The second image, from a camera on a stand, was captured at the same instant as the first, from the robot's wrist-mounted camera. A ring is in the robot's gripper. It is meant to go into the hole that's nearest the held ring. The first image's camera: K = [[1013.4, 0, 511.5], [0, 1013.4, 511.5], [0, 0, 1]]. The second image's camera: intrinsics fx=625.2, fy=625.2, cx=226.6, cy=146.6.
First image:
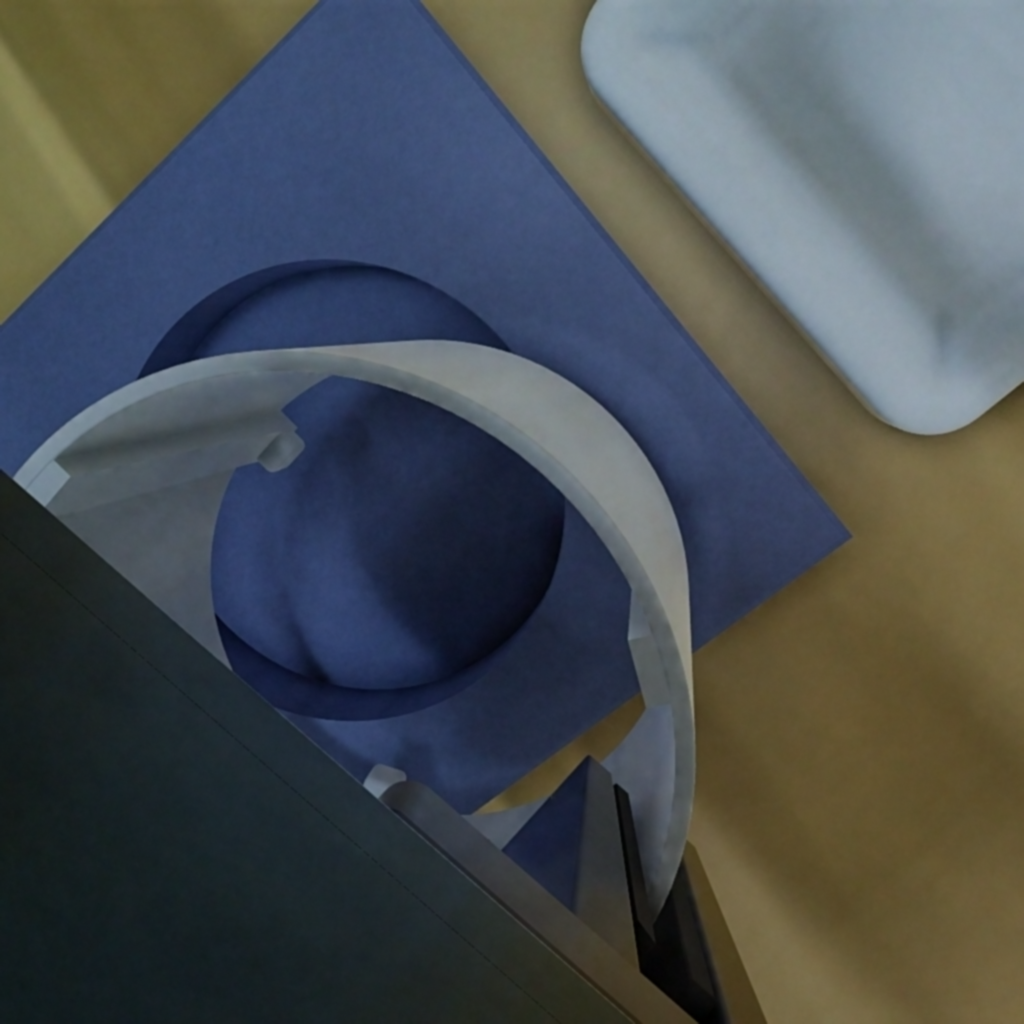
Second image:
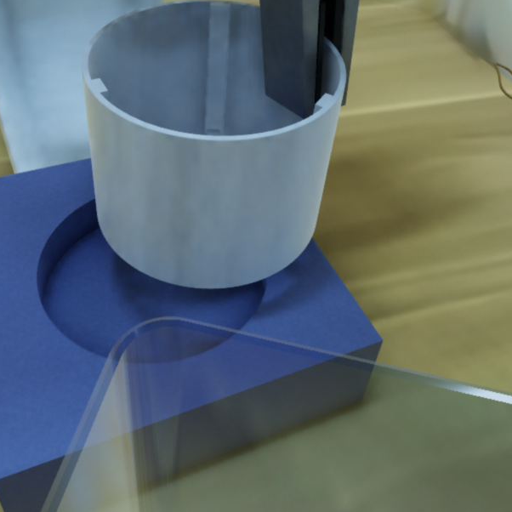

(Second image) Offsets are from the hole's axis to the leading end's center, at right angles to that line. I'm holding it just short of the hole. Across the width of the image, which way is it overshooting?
To the right.
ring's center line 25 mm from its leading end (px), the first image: (393, 639)
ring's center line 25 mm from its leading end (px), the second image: (210, 149)
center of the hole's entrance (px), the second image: (154, 261)
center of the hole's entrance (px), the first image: (332, 499)
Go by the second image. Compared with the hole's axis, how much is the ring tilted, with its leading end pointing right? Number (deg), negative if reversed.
-0.3
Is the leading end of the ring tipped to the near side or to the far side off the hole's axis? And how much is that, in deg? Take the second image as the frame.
0.5° to the far side
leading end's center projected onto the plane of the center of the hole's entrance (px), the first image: (454, 572)
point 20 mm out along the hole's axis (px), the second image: (153, 223)
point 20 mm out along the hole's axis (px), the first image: (292, 519)
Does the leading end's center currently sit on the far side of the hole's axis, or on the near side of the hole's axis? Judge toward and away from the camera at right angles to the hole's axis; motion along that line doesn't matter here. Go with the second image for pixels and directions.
far side
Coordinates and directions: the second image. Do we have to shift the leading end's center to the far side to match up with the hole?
no
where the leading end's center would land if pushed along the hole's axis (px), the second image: (206, 228)
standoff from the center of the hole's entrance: 15.3 mm
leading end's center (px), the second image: (207, 200)
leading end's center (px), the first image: (434, 593)
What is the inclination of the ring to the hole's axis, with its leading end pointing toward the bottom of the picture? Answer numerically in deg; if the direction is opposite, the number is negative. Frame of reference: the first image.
-0.5
